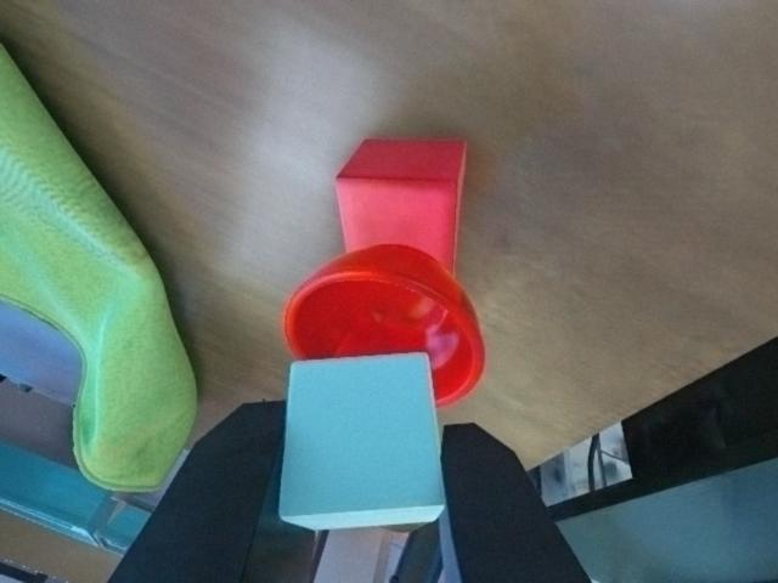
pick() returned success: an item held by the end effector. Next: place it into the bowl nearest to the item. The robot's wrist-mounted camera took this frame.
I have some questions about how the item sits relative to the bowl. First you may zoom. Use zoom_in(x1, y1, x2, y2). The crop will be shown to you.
zoom_in(100, 123, 560, 583)
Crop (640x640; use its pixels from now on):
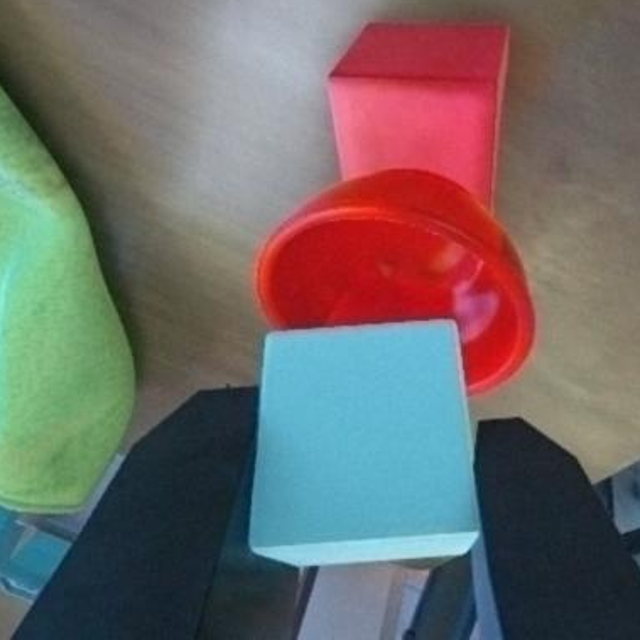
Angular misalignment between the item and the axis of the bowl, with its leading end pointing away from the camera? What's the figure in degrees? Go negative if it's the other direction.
-11
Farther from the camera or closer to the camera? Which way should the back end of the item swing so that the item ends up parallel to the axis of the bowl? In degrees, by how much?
closer, 11°
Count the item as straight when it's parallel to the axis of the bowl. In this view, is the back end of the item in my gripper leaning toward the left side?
No
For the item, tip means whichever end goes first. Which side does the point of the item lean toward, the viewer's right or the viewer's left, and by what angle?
The viewer's left, 19°
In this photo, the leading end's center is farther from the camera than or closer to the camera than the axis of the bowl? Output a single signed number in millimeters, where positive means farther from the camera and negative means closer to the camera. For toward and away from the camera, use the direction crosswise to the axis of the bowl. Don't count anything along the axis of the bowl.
-7.8
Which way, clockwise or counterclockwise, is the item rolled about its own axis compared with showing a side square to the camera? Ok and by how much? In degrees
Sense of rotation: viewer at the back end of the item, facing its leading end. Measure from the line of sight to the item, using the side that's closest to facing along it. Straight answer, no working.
counterclockwise, 4°
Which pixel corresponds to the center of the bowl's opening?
x=388, y=319
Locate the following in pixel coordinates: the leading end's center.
x=369, y=359
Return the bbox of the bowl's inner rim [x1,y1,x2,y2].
[267, 219, 519, 395]
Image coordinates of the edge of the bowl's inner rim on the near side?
x=418, y=228
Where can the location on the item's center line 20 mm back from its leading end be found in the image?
x=373, y=522
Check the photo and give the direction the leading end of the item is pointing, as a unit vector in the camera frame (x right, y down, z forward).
[-0.06, -0.82, 0.56]
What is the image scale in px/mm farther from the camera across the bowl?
3.8
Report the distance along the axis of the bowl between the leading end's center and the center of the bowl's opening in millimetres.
13.8 mm
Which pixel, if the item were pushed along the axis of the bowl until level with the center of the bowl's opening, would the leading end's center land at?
x=392, y=287
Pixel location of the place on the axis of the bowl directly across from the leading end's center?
x=366, y=390
